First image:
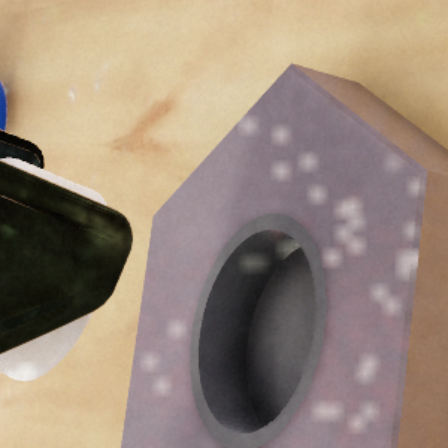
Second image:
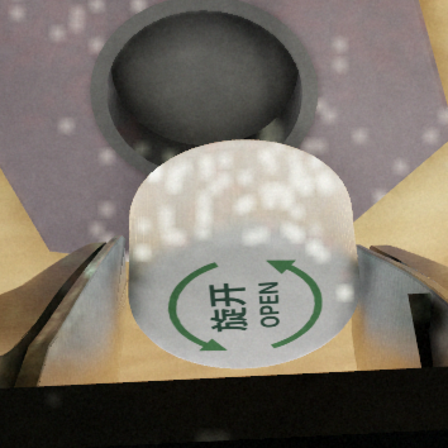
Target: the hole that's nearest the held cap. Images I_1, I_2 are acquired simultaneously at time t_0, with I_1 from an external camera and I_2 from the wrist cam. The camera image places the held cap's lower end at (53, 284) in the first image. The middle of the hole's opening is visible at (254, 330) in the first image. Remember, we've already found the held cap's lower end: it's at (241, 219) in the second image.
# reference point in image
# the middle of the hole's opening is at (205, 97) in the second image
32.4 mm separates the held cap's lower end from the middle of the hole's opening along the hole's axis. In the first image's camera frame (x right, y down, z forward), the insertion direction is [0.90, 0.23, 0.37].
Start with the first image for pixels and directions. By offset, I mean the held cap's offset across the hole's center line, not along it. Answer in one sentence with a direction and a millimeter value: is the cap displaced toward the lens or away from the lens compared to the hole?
It is displaced 5.2 mm away from the lens.
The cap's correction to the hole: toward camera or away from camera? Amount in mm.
Toward camera, 5.2 mm.
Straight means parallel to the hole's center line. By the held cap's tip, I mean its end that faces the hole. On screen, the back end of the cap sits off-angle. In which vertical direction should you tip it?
Down
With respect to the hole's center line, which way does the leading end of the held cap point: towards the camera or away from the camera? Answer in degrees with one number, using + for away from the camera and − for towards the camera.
1
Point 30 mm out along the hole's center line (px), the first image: (83, 292)
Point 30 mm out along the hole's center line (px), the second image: (203, 212)
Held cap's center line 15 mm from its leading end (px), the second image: (245, 306)
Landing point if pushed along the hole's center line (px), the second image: (237, 93)
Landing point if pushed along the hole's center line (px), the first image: (236, 324)
